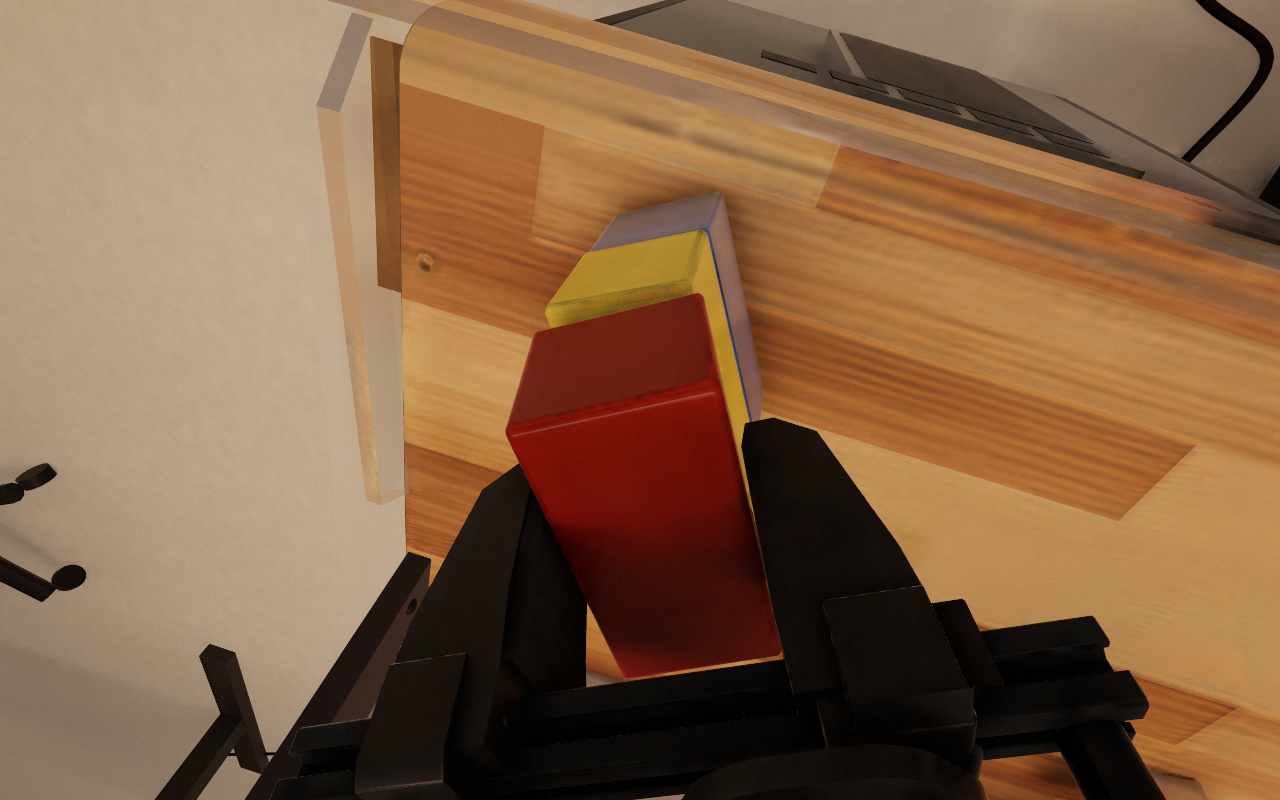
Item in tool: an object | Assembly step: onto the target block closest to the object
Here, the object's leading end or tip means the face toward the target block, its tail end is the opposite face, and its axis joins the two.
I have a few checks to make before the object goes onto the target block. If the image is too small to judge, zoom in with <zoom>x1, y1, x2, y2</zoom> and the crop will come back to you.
<zoom>350, 180, 810, 640</zoom>
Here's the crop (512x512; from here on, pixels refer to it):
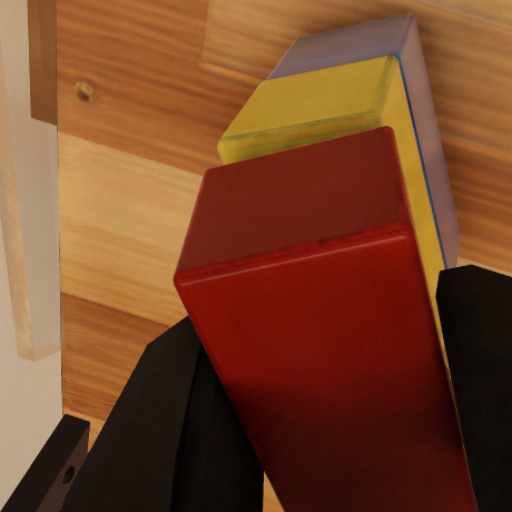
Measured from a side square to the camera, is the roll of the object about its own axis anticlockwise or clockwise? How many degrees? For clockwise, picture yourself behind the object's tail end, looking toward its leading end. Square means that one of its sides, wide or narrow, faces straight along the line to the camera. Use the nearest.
anticlockwise, 12°
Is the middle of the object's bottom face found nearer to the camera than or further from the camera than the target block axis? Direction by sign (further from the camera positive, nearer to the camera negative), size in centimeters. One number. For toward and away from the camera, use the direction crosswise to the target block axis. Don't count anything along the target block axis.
-0.05
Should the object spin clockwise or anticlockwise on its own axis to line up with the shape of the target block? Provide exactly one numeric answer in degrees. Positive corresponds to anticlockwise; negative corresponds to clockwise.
1
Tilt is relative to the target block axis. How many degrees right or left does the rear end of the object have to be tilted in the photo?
11° left.
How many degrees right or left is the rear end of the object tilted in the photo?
11° right.
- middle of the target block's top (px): (339, 280)
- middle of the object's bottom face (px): (343, 295)
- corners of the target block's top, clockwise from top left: (210, 144), (377, 114), (447, 394), (311, 401)
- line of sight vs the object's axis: 38°
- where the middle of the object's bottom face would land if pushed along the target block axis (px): (347, 280)
